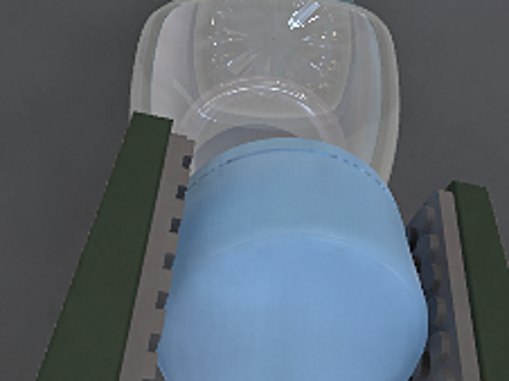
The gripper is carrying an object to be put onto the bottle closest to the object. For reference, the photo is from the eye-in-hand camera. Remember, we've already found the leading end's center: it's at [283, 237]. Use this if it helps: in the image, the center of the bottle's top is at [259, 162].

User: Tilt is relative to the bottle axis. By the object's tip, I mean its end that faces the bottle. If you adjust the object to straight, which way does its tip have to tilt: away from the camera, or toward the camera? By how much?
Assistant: Away from the camera, 13 degrees
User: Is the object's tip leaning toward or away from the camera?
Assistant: It's leaning toward the camera.
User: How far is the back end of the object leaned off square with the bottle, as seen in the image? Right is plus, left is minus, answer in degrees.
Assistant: 4°
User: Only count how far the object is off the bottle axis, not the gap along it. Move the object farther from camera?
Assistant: Yes
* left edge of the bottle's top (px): [170, 157]
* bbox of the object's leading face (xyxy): [166, 135, 399, 324]
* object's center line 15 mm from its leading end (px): [290, 320]
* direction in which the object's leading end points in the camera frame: [-0.05, -0.43, 0.90]
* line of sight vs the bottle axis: 19 degrees
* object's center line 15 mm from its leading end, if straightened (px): [282, 295]
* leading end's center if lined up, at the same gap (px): [249, 256]
